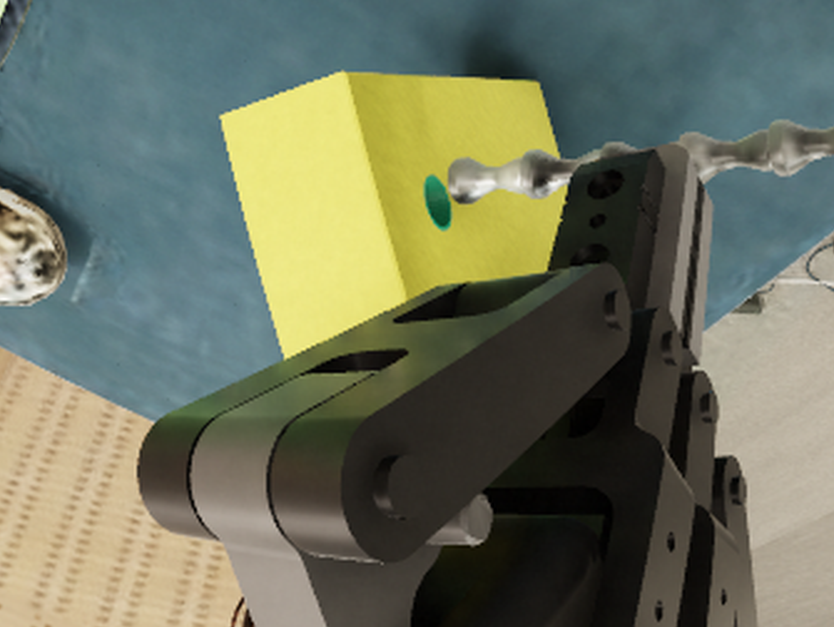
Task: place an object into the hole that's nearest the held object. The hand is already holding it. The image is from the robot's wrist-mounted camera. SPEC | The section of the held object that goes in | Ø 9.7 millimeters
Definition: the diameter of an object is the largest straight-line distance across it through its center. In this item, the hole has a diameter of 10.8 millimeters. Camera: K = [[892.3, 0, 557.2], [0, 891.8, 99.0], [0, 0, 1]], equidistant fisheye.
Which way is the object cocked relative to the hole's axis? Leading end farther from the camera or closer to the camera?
Farther
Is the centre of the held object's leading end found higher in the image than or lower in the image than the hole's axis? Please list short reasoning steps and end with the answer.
Leading end at [459, 181], hole at [438, 202]
Gap along the axis ≈ 7.4 mm
Pushed straight in, it lands at [428, 190]
Its miss has a component of 14.6 px up in the image
Scale that way ≈ 4.69 px/mm
Offset = 14.6 / 4.69 = 3.1 mm
=> Higher
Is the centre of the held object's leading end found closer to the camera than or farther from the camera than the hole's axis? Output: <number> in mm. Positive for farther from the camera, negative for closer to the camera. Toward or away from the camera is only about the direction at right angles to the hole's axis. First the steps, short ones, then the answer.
Leading end at [459, 181], hole at [438, 202]
Gap along the axis ≈ 7.4 mm
Pushed straight in, it lands at [428, 190]
Its miss has a component of 5.5 px closer to the camera
Scale that way ≈ 2.01 px/mm
Offset = 5.5 / 2.01 = 2.7 mm
=> -2.7
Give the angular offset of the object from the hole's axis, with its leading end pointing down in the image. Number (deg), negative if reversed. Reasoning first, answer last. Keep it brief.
Leading end at [459, 181]
50 mm back along its center line: [684, 158]
If it were straight, that would be at [689, 115]
The difference has a component of 38.8 px down in the image
At about 5.32 px/mm, that's 38.8 / 5.32 = 7.3 mm
Its tail end leans asin(7.3 / 50) = 8° that way, so its leading end points up in the image
=> -8
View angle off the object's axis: 55°
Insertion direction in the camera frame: [-0.92, 0.28, 0.28]
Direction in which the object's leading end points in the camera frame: [-0.87, 0.13, 0.48]
